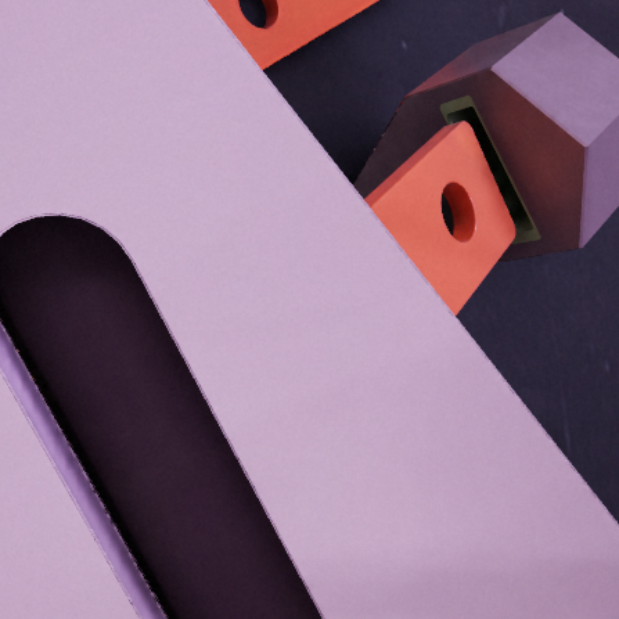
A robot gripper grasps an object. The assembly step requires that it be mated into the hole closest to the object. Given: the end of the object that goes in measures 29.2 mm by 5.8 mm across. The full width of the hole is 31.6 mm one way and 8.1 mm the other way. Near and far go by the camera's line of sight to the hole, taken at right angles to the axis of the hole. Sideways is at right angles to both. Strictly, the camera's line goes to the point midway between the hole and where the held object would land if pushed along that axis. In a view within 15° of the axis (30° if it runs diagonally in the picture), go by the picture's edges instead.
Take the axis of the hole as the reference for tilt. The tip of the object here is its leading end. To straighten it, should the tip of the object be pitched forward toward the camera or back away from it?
The tip should be pitched forward toward the camera.

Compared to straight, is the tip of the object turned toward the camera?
No

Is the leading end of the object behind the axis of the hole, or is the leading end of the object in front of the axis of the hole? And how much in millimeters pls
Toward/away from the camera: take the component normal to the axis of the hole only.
In front, 2.0 mm

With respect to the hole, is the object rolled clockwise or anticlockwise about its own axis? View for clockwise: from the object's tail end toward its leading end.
Clockwise

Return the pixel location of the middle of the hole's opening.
(489, 171)

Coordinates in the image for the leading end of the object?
(482, 178)

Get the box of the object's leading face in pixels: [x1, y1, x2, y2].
[446, 118, 518, 236]

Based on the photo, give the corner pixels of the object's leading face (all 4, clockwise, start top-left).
(446, 124), (468, 118), (518, 231), (496, 236)

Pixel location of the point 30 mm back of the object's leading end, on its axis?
(425, 241)

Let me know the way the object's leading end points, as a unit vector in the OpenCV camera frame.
[0.51, -0.40, 0.76]

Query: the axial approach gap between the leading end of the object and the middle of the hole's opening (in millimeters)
5.3 mm

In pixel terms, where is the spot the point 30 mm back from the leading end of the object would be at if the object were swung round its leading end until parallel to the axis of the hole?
(408, 246)

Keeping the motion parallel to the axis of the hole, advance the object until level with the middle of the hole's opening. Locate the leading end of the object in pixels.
(494, 167)
